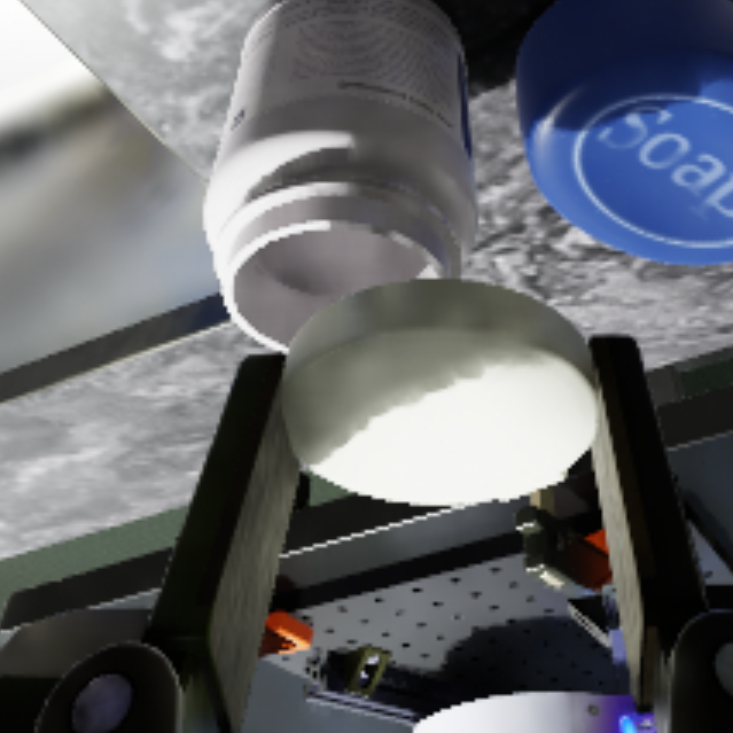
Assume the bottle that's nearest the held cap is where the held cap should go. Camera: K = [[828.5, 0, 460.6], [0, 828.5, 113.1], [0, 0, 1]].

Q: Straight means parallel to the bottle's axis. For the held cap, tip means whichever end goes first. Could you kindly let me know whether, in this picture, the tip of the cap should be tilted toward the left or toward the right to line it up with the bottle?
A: The tip should be tilted toward the left.

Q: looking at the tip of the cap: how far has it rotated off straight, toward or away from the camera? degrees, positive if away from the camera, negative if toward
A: +2°

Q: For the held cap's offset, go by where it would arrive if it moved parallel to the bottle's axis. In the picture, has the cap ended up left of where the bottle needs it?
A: No

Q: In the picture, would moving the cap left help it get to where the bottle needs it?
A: Yes

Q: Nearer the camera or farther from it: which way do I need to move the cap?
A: Farther from it.
